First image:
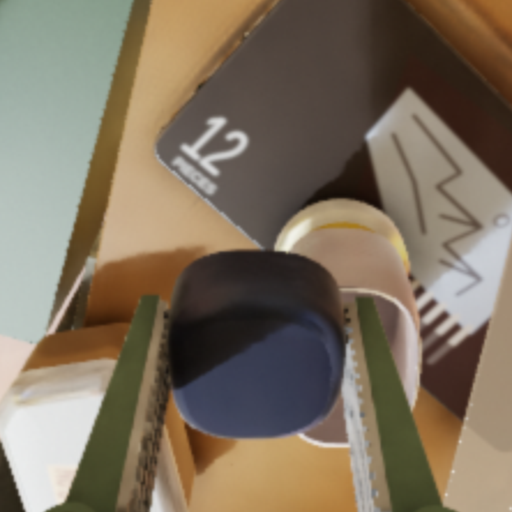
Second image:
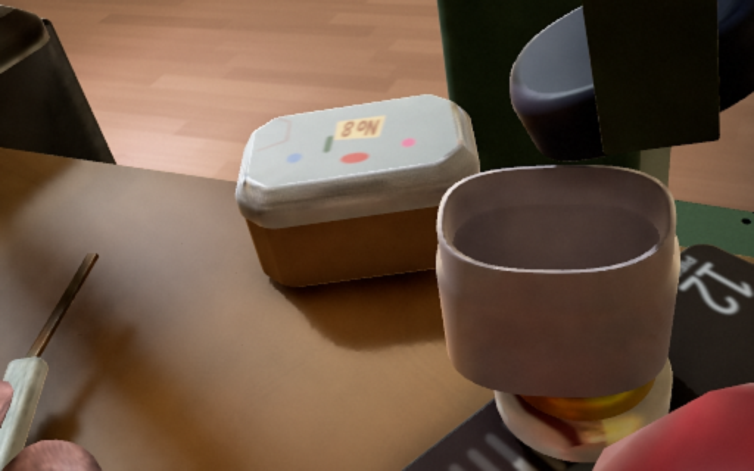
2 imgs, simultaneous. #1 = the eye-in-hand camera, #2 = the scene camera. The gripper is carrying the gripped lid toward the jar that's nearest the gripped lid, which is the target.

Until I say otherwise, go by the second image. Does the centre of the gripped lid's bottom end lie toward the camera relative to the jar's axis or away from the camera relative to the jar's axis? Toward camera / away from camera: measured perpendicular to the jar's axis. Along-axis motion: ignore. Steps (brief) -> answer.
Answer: The second image: leading end at (650, 85), jar at (552, 214)
The first image: leading end at (257, 326), jar at (351, 369)
Let g be the gap along the axis, d the offset away from the second image's camera, and s the offset to the right in the second image
s ≈ 22.3 mm
In the second image it looks 30.4 mm out along the axis: 0.78 g + 0.62 d - 0.05 s = 30.4
In the first image it looks -23.1 mm across the axis (right is positive): -0.98 d + 0.2 s = -23.1
Solving: g = 18.1 mm, d = 28.1 mm
=> away

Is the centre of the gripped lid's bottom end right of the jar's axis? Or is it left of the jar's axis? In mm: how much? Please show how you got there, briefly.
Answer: Leading end at (650, 85), jar at (552, 214)
Gap along the axis ≈ 17.7 mm
Pushed straight on, it lands at (647, 146)
Its miss has a component of 94.0 px right
Scale that way ≈ 4.22 px/mm
Offset = 94.0 / 4.22 = 22.3 mm
=> 22.3 mm right
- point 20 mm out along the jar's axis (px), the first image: (357, 409)
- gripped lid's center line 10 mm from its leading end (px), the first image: (257, 357)
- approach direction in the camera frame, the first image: [0.03, -0.33, 0.94]
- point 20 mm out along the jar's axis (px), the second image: (549, 144)
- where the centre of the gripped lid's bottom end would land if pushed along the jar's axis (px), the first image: (259, 295)
